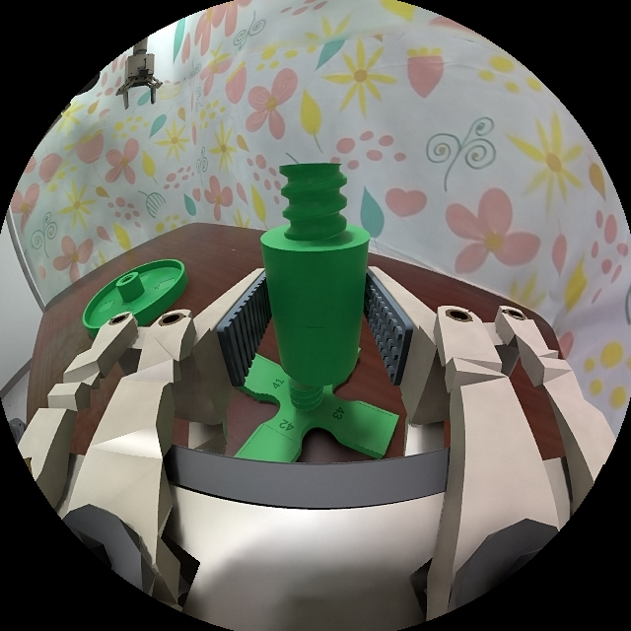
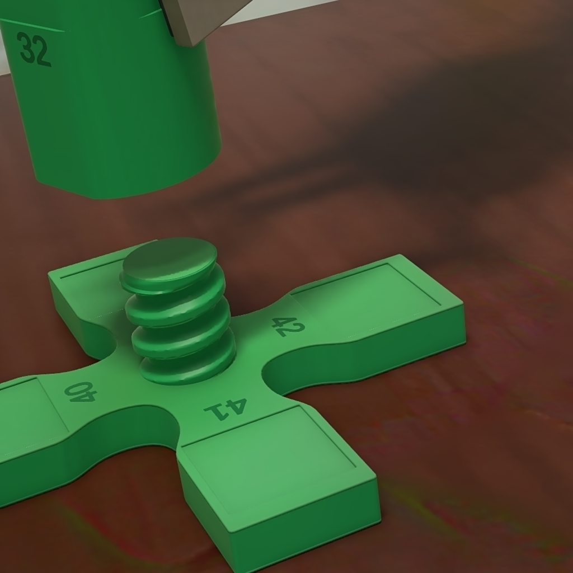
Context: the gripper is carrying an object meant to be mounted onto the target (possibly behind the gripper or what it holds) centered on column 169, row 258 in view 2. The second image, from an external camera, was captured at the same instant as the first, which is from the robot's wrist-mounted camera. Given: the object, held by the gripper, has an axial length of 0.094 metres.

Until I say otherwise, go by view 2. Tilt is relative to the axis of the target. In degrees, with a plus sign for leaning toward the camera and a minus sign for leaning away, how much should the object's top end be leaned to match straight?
-1.7°

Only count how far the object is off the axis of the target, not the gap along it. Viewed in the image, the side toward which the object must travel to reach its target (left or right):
Right

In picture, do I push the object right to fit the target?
Yes

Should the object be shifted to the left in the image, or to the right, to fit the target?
It should be shifted to the right.

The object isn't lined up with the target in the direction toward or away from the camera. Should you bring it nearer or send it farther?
Nearer

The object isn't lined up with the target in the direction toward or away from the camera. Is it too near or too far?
Too far

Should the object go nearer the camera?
Yes
